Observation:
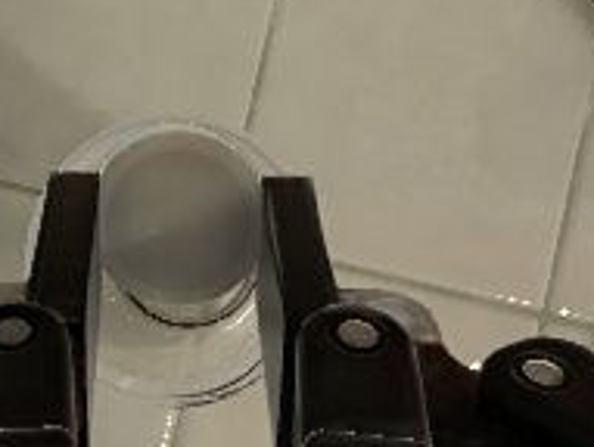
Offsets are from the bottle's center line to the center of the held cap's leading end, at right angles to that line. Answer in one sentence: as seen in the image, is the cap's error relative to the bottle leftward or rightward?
Its error is leftward.
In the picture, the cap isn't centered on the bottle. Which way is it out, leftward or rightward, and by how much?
Leftward, 4.0 mm
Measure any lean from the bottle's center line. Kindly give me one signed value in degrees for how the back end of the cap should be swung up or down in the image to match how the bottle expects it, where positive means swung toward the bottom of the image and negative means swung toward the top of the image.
-12°
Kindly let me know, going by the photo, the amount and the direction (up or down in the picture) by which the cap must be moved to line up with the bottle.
Down, 6.3 mm
